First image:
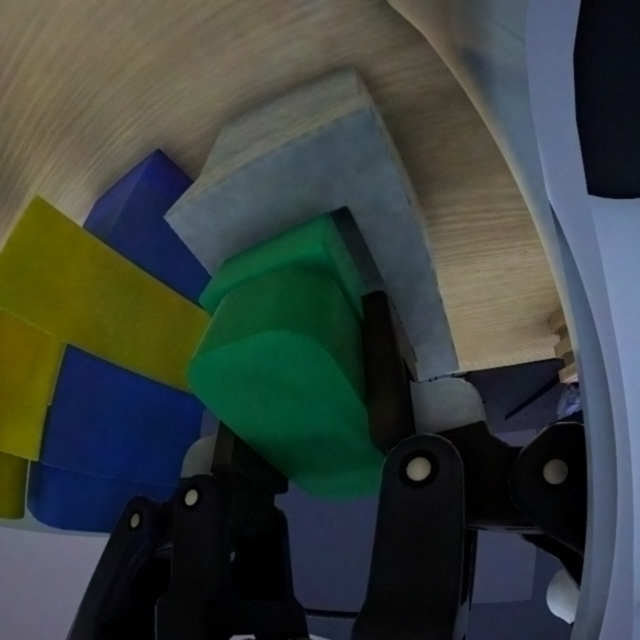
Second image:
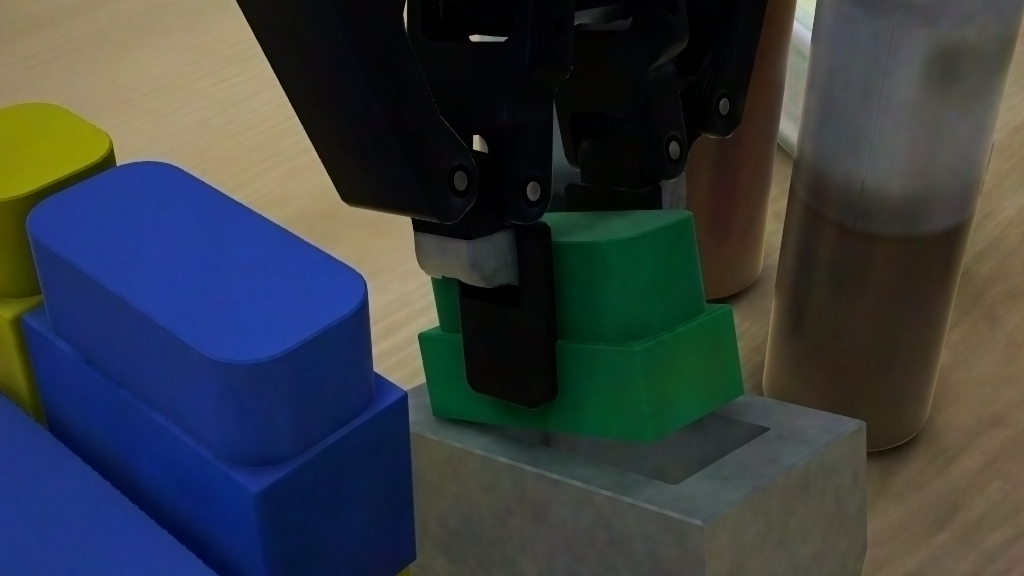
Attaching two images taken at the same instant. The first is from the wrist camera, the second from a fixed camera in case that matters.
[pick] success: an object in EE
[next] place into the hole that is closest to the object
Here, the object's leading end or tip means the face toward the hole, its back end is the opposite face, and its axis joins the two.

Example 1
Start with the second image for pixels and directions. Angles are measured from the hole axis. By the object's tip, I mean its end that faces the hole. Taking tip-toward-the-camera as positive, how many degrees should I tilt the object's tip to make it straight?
-6 degrees
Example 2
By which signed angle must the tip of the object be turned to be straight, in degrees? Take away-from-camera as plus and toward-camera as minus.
+6°
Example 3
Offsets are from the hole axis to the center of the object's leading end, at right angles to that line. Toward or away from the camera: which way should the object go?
Away from the camera
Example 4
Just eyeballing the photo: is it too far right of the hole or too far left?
It's too far left.
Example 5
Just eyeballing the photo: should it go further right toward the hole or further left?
It should go further right.
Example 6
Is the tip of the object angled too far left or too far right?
Too far right
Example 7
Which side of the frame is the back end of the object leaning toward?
Left
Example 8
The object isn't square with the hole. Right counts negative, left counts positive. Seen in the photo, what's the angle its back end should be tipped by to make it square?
-5°
